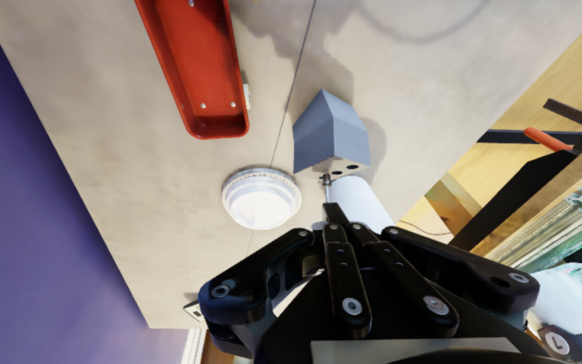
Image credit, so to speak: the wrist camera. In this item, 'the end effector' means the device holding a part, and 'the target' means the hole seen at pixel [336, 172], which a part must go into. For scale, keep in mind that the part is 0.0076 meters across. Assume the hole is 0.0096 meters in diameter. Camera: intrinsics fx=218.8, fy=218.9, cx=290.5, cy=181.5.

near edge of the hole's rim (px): [336, 171]
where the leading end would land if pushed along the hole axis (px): [326, 171]
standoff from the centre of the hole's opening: 3.1 mm
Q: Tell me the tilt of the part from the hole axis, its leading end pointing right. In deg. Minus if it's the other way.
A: -2
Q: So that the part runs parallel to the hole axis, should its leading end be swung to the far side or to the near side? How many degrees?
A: near side, 3 degrees
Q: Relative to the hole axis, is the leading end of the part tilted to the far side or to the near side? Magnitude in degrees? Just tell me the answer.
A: far side, 3 degrees
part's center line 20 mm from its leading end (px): [327, 198]
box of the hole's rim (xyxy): [331, 171, 342, 174]
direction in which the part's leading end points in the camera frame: [0.00, -0.94, 0.34]
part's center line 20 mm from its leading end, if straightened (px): [326, 198]
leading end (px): [326, 175]
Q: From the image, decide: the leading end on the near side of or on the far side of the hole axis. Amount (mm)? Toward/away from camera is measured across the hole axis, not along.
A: Can't tell exactly from this view: somewhere between 9.0 mm to the near side and 3.0 mm to the far side. I'd look again from closer, or from another side.
